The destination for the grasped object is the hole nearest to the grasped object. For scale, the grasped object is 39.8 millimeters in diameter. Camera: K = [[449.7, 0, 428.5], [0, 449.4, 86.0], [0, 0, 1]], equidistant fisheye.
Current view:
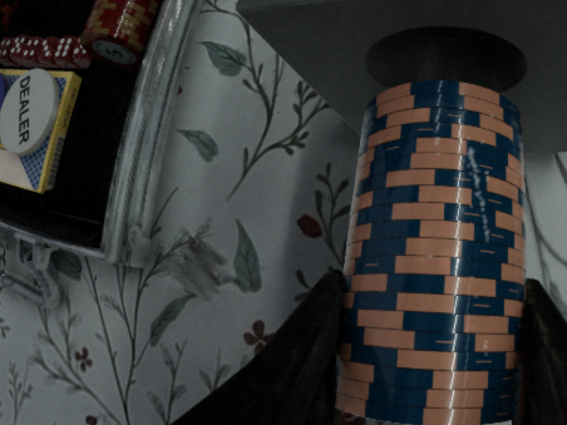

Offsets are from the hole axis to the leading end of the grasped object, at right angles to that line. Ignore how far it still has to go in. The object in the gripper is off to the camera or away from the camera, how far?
Away from the camera, 5.5 mm.
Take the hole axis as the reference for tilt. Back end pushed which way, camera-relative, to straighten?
Away from the camera.
